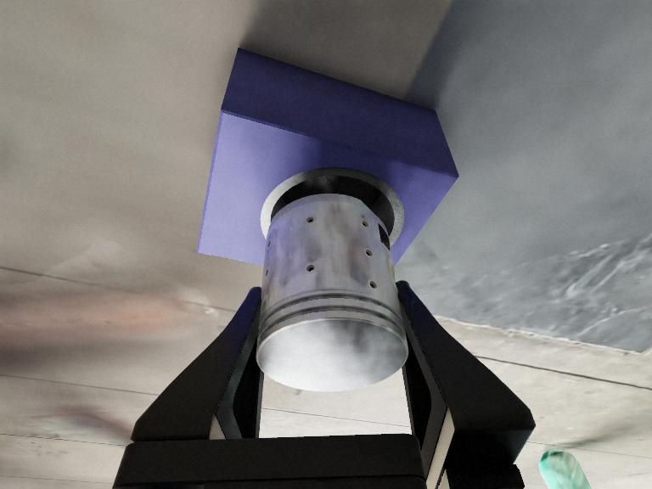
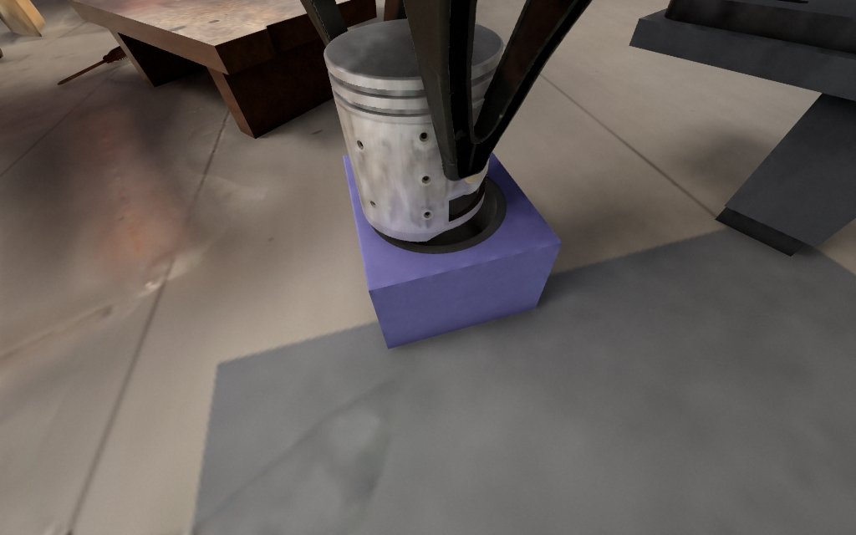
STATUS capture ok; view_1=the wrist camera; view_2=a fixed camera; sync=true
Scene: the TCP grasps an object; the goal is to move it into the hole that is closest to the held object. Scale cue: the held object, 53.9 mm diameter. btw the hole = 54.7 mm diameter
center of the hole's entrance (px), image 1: (332, 224)
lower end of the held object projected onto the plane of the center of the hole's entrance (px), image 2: (423, 204)
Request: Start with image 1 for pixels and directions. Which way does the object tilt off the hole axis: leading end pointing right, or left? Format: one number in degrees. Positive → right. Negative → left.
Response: -1
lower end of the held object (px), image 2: (422, 197)
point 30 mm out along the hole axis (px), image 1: (334, 278)
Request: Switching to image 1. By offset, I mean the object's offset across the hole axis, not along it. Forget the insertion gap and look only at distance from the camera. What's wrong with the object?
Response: Too far from the camera.
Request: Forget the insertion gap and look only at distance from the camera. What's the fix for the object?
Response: Move it toward the camera.
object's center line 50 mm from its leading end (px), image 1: (331, 338)
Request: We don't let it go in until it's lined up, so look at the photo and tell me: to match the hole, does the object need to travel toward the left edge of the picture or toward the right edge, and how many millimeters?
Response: Toward the right edge, 2.6 mm
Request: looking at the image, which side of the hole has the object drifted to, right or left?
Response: left
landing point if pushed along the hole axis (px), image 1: (327, 233)
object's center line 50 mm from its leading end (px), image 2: (415, 74)
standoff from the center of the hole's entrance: 3.8 mm
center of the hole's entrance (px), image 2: (436, 202)
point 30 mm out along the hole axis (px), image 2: (434, 140)
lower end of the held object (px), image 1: (327, 239)
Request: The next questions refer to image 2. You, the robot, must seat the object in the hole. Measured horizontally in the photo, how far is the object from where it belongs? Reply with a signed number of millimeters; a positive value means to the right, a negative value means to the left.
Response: -6.1 mm
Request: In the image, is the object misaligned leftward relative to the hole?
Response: Yes
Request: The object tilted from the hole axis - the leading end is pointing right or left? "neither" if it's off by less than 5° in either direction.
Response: neither
